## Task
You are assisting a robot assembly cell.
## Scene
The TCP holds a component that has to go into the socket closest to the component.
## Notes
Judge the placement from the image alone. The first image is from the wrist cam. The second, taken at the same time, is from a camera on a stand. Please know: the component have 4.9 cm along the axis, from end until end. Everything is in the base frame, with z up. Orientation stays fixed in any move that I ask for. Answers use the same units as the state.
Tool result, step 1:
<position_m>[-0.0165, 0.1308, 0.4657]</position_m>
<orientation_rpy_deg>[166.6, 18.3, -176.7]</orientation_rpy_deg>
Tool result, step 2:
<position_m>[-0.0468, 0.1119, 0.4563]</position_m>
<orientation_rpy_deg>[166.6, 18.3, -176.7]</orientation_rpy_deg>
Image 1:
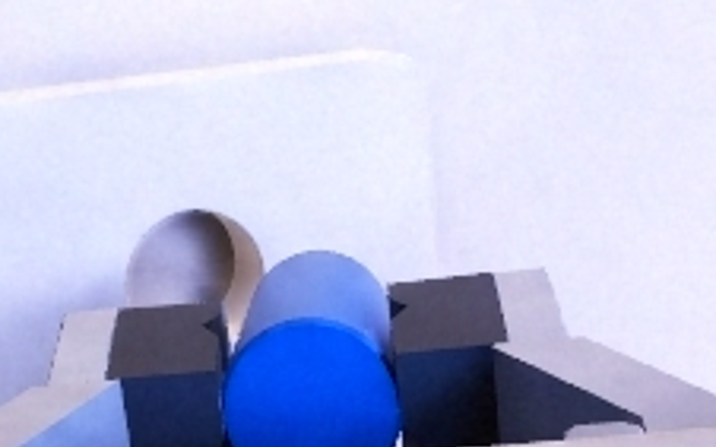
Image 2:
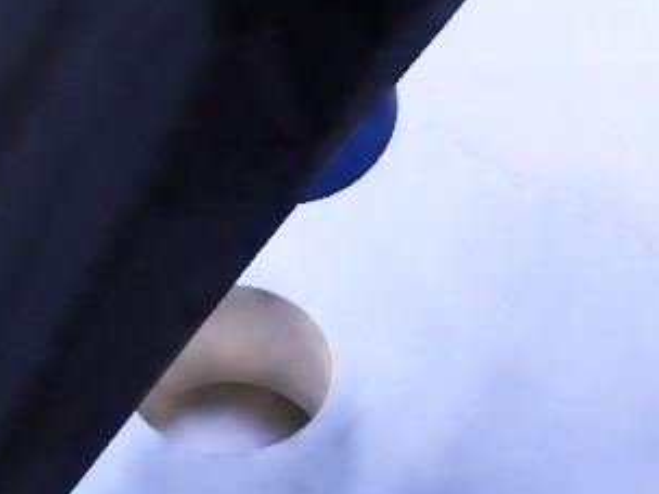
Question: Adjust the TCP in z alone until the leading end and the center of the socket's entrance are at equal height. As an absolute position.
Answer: [-0.0468, 0.1119, 0.4317]
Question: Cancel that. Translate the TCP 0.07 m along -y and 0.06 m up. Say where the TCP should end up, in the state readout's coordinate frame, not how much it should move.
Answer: [-0.0468, 0.0419, 0.5163]
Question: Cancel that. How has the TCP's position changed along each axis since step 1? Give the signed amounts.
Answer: [-0.0303, -0.0189, -0.0094]
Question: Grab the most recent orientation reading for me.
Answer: [166.6, 18.3, -176.7]
